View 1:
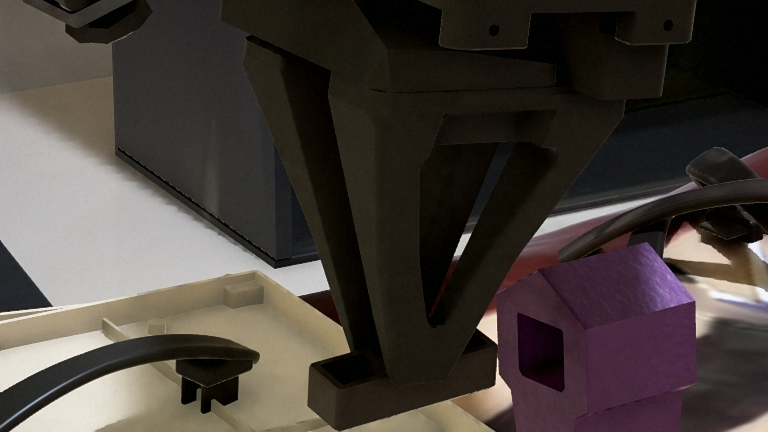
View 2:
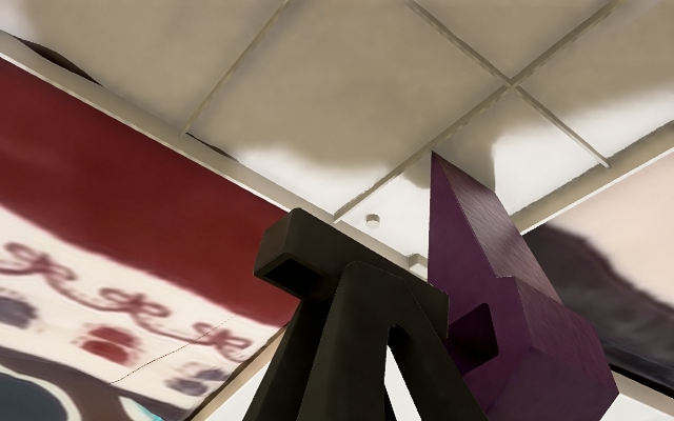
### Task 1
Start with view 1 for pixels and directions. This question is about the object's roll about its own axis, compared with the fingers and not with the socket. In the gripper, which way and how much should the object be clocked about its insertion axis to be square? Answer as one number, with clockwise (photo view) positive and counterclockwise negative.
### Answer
-8°

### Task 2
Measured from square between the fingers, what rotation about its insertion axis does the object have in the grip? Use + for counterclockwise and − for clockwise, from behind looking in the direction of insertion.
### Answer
-8°

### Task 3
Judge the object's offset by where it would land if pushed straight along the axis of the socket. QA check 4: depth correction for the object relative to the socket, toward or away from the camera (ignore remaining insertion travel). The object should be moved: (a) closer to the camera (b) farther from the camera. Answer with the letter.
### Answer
a

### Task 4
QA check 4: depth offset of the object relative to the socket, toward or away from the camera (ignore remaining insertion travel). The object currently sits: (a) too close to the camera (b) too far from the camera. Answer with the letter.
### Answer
b

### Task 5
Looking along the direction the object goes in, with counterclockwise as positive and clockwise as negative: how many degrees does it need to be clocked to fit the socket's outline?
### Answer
12°

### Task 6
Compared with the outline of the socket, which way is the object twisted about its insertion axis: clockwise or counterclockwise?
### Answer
It's twisted clockwise.

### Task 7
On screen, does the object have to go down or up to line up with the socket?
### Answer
Down
